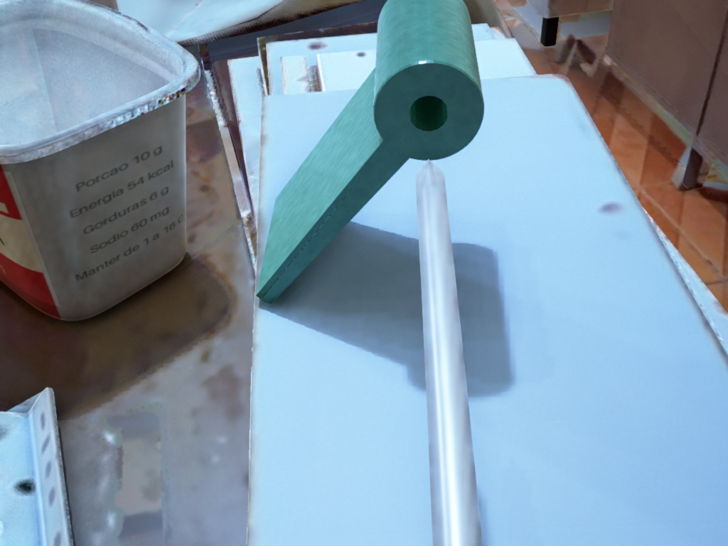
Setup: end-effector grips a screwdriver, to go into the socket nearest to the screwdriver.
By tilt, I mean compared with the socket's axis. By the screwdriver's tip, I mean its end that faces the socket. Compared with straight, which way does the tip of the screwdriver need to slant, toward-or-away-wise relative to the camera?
Toward the camera
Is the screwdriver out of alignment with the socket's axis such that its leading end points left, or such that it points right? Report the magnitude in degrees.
0.7° left
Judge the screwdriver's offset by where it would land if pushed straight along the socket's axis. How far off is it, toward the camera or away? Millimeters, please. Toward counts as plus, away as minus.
+3.2 mm
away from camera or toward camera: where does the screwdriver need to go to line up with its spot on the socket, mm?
away from camera, 3.2 mm
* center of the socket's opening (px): (428, 113)
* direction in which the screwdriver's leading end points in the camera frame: [0.03, -0.60, 0.80]
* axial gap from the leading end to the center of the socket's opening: 22.6 mm
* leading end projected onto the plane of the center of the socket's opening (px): (425, 99)
